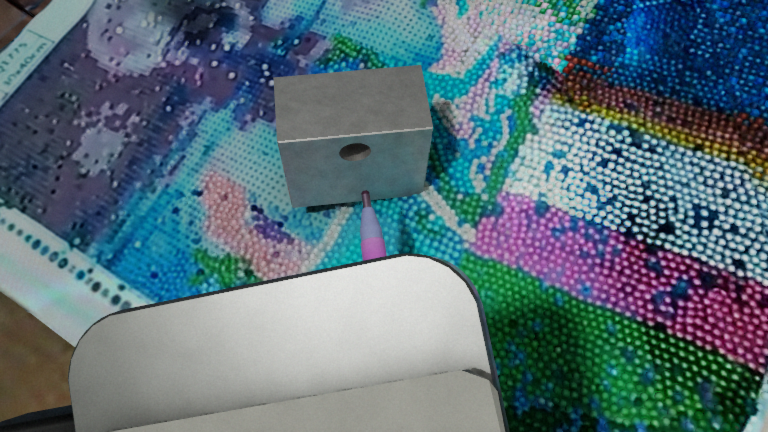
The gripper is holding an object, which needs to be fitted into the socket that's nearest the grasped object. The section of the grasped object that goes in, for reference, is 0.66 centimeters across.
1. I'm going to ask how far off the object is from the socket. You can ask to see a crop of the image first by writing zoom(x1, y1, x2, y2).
zoom(240, 70, 440, 270)
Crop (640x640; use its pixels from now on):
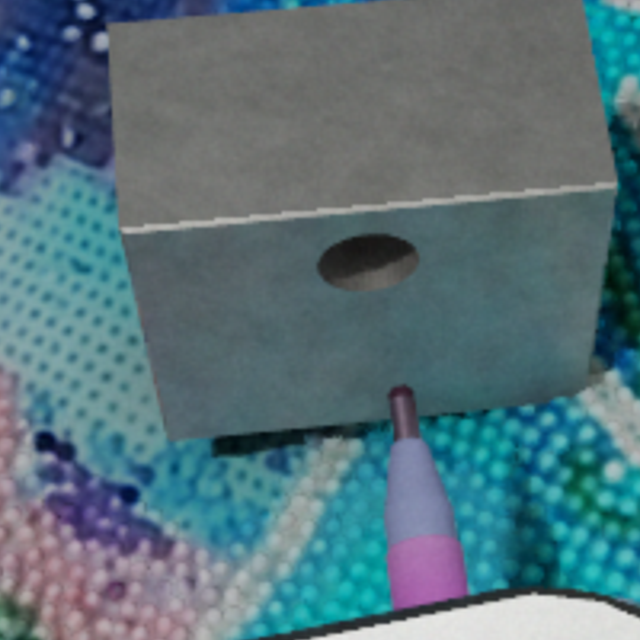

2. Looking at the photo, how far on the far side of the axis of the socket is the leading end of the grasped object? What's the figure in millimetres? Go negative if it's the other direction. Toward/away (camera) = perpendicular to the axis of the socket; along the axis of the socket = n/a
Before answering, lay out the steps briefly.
Leading end at (400, 389), socket at (368, 263)
Gap along the axis ≈ 15.1 mm
Pushed straight in, it lands at (383, 259)
Its miss has a component of 2.5 px closer to the camera
Scale that way ≈ 5.54 px/mm
Offset = 2.5 / 5.54 = 0.5 mm
=> -0.5

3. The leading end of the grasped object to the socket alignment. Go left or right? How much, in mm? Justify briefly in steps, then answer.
Leading end at (400, 389), socket at (368, 263)
Gap along the axis ≈ 15.1 mm
Pushed straight in, it lands at (383, 259)
Its miss has a component of 15.5 px right
Scale that way ≈ 10.06 px/mm
Offset = 15.5 / 10.06 = 1.5 mm
=> Left, 1.5 mm

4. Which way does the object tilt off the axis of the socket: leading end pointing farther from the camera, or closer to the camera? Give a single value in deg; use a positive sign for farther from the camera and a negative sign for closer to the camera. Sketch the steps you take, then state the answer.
If it were straight, the object would be seen about 60° from end-on
It's seen about 66° from end-on
Its back end leans 66 - 60 = 6° farther from the camera, so its leading end points closer to the camera
=> -6

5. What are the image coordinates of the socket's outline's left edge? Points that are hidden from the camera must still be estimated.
(317, 269)

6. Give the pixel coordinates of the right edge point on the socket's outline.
(419, 257)

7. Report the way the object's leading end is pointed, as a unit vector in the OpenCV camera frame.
[-0.14, -0.92, 0.37]
